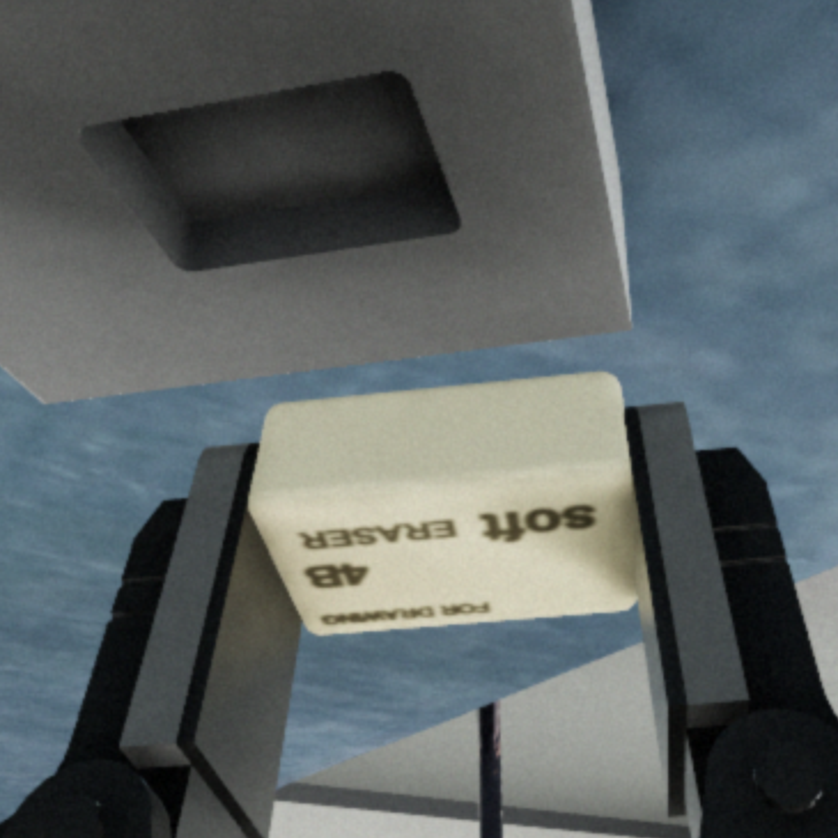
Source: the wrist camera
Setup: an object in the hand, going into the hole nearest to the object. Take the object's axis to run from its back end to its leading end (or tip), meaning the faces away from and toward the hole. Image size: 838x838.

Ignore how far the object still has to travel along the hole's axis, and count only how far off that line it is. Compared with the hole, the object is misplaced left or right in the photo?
Right
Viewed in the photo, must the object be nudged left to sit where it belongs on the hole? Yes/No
Yes
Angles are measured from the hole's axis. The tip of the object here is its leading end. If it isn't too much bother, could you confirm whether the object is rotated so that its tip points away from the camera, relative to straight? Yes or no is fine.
Yes
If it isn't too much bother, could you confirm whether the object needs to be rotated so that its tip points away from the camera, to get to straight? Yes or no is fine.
No
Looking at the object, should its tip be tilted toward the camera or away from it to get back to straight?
toward
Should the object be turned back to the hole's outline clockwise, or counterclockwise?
counterclockwise
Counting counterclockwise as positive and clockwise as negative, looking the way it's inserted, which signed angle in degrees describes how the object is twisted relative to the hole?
-5°
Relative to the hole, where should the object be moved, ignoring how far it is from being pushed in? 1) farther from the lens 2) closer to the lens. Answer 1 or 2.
2
